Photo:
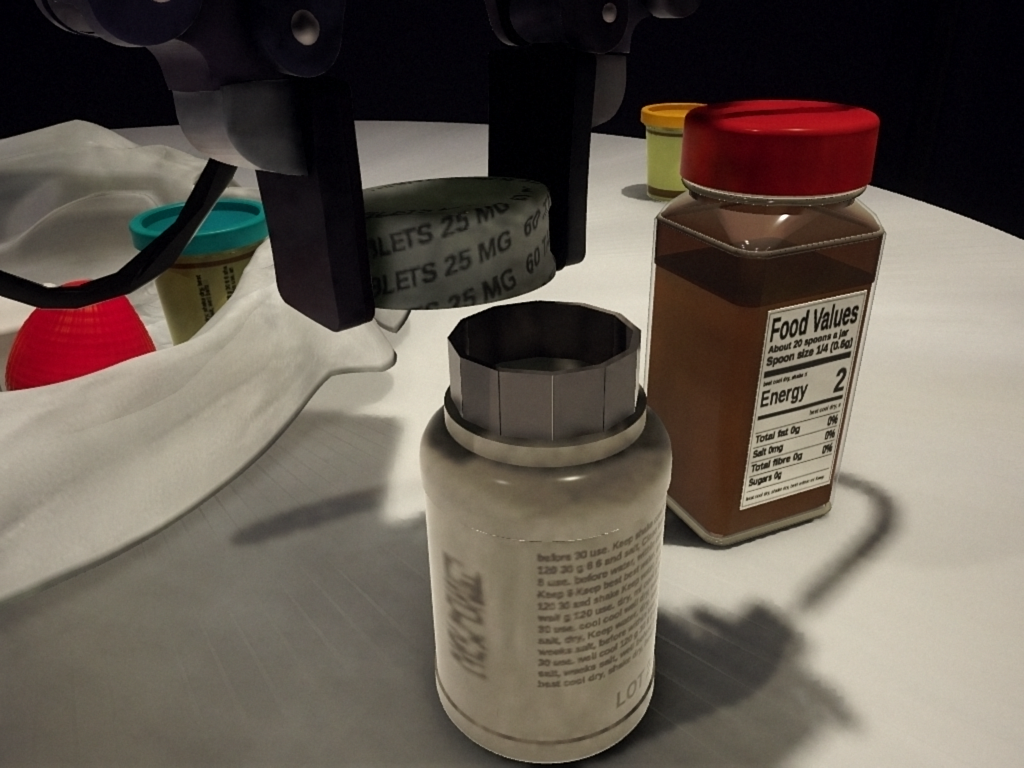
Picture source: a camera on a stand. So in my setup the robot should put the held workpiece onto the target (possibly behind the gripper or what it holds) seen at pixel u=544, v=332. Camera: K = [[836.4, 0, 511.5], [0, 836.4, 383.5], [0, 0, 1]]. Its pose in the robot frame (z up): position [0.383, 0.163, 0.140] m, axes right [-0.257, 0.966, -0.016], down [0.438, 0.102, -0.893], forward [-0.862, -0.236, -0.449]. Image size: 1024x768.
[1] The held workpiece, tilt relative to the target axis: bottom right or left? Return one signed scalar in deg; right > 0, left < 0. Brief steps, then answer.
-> Bottom at (446, 277)
10 mm back along its center line: (441, 222)
If it were straight, that would be at (443, 223)
The difference has a component of 2.5 px left
At about 5.7 px/mm, that's 2.5 / 5.7 = 0.4 mm
Its tail end leans asin(0.4 / 10) = 2° that way, so its bottom points right
Answer: 2
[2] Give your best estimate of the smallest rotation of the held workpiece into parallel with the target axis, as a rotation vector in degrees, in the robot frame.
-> [-4, 4, 0]
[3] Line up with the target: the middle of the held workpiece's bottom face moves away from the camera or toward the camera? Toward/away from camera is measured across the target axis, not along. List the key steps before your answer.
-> Bottom at (446, 277), target at (544, 332)
Gap along the axis ≈ 7.1 mm
Pushed straight on, it lands at (448, 313)
Its miss has a component of 21.4 px away from the camera
Scale that way ≈ 2.14 px/mm
Offset = 21.4 / 2.14 = 10.0 mm
Answer: Toward
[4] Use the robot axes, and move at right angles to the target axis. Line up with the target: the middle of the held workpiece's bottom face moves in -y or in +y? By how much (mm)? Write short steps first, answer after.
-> Move right ≈ 17.0 mm, along [-0.28, 0.96, 0.00]
Move away from the camera ≈ -10.0 mm, along [-0.96, -0.28, 0.00]
y: 17.0 × 0.96 + -10.0 × -0.28 = 19.1 mm
Answer: +y, 19.1 mm
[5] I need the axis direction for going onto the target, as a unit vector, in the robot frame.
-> [0.00, 0.00, -1.00]
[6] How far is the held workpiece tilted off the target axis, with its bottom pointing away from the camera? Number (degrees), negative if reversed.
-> -5
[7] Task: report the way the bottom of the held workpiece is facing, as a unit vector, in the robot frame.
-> [0.06, 0.07, -1.00]
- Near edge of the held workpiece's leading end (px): (440, 309)
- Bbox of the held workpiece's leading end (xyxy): [336, 251, 556, 310]
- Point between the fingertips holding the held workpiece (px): (442, 290)
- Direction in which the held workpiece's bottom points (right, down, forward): [0.06, 0.92, 0.38]
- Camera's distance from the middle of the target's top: 14.6 cm
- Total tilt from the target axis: 5 degrees
